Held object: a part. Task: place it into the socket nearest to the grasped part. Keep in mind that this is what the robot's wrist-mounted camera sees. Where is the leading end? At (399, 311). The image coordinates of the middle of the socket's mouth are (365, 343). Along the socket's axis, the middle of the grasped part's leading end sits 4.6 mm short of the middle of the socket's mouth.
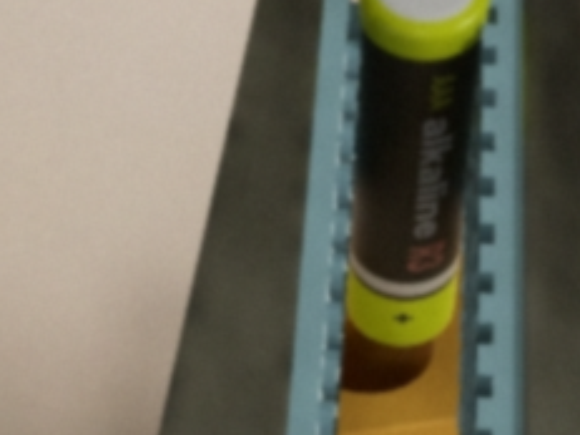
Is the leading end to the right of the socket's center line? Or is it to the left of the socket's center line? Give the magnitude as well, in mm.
Right, 3.0 mm
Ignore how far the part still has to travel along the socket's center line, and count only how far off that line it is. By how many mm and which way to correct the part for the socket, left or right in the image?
3.0 mm left
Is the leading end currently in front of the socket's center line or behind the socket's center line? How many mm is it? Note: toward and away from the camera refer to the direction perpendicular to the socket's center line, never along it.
Behind, 0.2 mm
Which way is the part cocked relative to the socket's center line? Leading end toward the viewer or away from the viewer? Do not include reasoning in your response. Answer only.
Away
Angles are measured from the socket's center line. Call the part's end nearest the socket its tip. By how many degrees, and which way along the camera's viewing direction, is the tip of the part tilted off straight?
11° away from the camera
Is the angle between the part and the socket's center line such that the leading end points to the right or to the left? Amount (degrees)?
0°
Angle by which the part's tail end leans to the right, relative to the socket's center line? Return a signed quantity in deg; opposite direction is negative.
0
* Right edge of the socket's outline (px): (434, 348)
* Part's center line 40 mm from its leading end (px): (422, 22)
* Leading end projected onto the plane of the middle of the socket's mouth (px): (396, 344)
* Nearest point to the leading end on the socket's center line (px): (367, 310)
